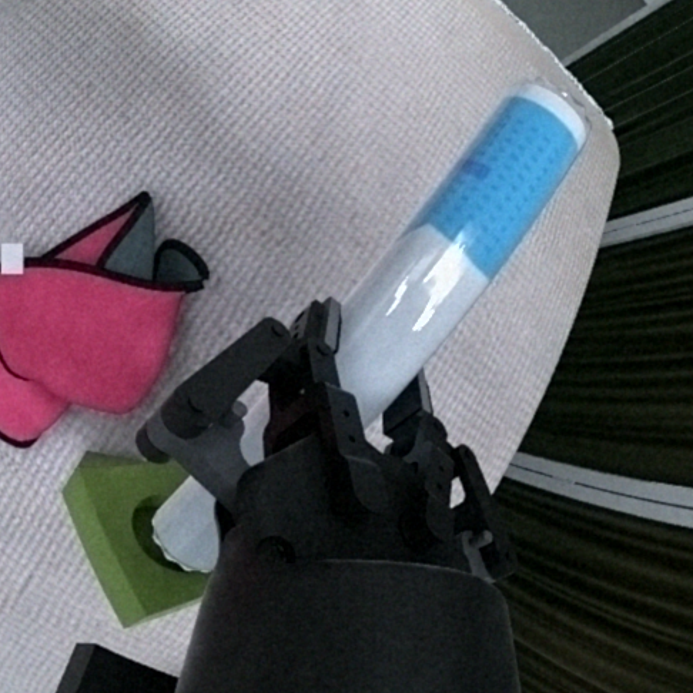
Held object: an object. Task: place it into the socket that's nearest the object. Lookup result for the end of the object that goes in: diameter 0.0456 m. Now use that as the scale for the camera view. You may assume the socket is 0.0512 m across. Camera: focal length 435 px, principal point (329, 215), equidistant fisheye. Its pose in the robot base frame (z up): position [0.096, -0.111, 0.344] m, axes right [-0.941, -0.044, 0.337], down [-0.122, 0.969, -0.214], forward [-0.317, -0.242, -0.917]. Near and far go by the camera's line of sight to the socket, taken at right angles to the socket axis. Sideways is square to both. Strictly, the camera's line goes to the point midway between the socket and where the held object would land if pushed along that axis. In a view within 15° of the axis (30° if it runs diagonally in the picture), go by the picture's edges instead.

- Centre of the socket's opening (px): (173, 532)
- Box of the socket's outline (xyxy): [131, 494, 213, 571]
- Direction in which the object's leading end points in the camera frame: [-0.63, 0.78, -0.01]
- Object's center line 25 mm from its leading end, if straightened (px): (208, 521)
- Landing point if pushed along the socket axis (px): (183, 542)

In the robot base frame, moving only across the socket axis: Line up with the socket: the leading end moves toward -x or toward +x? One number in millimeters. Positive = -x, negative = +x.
-5

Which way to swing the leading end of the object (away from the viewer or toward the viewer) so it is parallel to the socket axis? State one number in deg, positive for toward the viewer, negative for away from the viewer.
-8.0

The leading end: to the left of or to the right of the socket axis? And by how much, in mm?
8 mm right

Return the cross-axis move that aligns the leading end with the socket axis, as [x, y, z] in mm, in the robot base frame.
[4.9, -5.3, -3.5]

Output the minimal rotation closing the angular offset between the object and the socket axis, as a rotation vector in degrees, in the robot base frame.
[-7, 5, 1]
